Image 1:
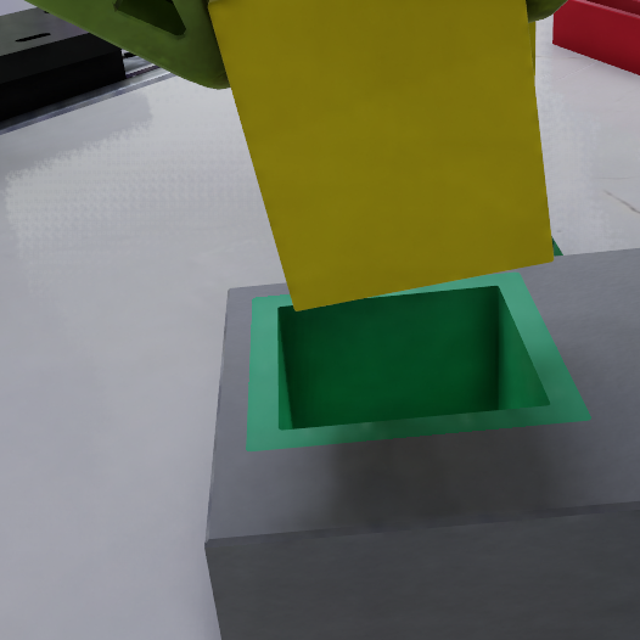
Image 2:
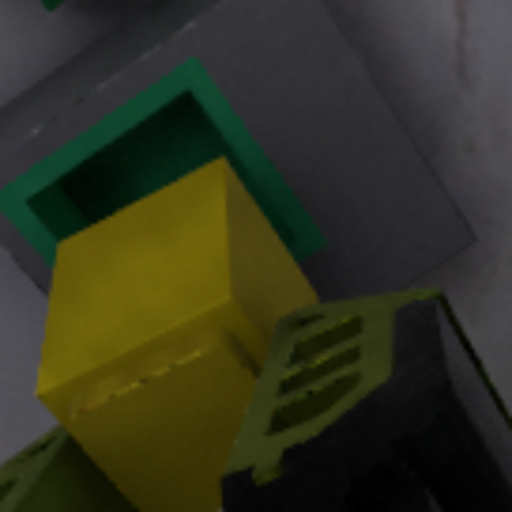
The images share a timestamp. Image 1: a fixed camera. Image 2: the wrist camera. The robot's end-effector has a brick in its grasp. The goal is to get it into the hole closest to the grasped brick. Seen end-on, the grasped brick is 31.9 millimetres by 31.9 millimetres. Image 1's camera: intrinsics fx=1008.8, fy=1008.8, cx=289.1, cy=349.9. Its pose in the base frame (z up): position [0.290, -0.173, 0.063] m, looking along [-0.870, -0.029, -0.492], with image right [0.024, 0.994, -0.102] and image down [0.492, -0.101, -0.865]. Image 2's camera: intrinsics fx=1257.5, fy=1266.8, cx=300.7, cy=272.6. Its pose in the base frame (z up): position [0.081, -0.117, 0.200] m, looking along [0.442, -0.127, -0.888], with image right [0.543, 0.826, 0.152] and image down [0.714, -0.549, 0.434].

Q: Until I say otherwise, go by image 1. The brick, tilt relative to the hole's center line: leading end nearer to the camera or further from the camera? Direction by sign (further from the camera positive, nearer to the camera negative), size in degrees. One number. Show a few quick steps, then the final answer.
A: If it were straight, the brick would be seen about 67° from end-on
It's seen about 62° from end-on
Its back end leans 67 - 62 = 5° nearer to the camera, so its leading end points further from the camera
=> 5
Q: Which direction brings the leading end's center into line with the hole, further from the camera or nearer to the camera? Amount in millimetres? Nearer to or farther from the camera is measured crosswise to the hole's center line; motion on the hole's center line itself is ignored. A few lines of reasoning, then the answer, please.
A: Image 1: leading end at (412, 225), hole at (399, 350)
Image 2: leading end at (190, 270), hole at (164, 220)
Let g be the gap along the axis, d the offset away from image 1's camera, and s the offset to the right in image 1
s ≈ 2.6 mm
In image 1 it looks 16.6 mm out along the axis: 0.87 g + 0.5 d - 0.01 s = 16.6
In image 2 it looks 8.7 mm out along the axis: 0.4 g - 0.84 d - 0.36 s = 8.7
Solving: g = 20.2 mm, d = -1.9 mm
=> further, 1.9 mm
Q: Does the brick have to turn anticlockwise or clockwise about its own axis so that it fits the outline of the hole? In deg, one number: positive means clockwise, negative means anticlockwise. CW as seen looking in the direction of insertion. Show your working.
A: Across its leading end, its midline runs from (296, 249) to (531, 201)
Matched to the hole, that would run from (296, 252) to (530, 198)
So it's rolled about 3° clockwise
=> -3
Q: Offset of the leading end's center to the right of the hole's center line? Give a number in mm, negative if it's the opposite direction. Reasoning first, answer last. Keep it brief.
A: Leading end at (412, 225), hole at (399, 350)
Gap along the axis ≈ 20.3 mm
Pushed straight in, it lands at (418, 356)
Its miss has a component of 18.4 px to the right
Scale that way ≈ 6.94 px/mm
Offset = 18.4 / 6.94 = 2.7 mm
=> 2.7
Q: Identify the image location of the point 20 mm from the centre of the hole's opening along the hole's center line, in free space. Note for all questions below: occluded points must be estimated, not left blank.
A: (392, 223)
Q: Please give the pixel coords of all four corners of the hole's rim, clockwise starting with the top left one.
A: (277, 306), (498, 285), (551, 405), (278, 430)
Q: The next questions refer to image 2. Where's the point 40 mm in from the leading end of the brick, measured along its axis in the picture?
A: (191, 429)
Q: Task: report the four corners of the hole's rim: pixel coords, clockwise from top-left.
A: (23, 201), (188, 88), (298, 239), (142, 342)
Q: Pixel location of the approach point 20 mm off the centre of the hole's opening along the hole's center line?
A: (171, 268)
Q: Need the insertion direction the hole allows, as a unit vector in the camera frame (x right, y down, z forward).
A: [-0.15, -0.43, 0.89]
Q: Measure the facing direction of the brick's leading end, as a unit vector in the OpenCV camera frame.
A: [-0.08, -0.56, 0.82]
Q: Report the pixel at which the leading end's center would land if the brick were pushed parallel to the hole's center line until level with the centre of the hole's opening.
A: (182, 221)
